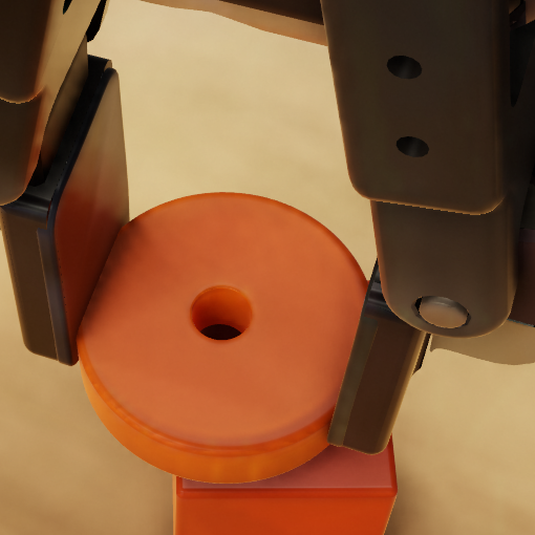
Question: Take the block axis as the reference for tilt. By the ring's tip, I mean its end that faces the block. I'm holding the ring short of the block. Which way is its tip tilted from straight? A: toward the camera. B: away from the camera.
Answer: B
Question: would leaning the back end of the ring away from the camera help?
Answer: yes
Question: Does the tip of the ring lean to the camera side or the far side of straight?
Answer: It leans to the far side, by 3°.
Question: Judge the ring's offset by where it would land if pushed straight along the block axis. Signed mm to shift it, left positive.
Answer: -7.9 mm
